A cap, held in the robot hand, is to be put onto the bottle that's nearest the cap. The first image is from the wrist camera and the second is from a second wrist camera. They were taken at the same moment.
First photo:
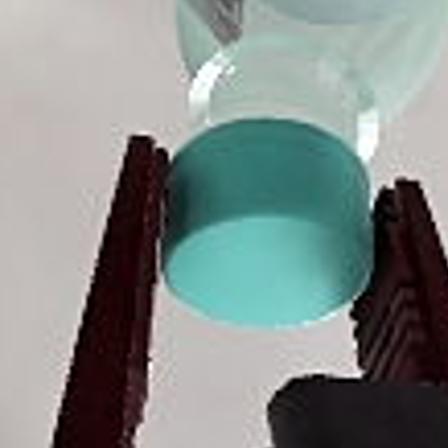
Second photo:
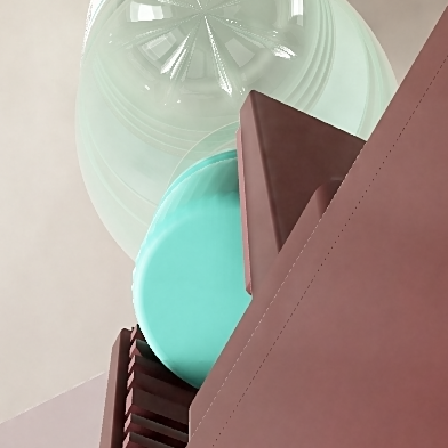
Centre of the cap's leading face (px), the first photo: (266, 189)
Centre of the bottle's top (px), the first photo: (281, 122)
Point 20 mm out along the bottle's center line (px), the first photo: (263, 193)
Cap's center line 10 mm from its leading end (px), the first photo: (266, 239)
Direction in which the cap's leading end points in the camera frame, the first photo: [-0.03, -0.66, 0.75]
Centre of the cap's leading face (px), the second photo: (263, 251)
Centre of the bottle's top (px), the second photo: (268, 222)
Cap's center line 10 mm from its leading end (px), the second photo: (253, 281)
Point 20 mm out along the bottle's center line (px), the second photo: (281, 265)
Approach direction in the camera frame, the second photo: [-0.11, -0.34, 0.94]
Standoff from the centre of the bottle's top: 16.0 mm
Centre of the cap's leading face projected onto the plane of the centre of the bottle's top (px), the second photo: (254, 218)
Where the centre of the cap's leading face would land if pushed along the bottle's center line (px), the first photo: (280, 134)
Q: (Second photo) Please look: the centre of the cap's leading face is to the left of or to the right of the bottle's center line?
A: Left
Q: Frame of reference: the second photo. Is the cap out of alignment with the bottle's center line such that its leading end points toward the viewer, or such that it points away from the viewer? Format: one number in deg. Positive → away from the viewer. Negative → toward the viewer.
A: -2
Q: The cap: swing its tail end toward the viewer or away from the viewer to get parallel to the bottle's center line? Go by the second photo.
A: Toward
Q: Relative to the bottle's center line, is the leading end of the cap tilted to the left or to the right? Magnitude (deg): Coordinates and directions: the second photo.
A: 14 degrees right
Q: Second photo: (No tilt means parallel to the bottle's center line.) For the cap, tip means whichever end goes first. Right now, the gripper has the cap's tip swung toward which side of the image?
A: Right
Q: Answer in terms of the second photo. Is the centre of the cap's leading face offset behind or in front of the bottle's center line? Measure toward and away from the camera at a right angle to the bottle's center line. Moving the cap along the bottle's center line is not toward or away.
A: In front
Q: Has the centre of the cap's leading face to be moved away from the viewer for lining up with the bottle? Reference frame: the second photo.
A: Yes
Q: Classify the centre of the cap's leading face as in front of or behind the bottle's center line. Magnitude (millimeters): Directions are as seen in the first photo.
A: 2.4 mm behind
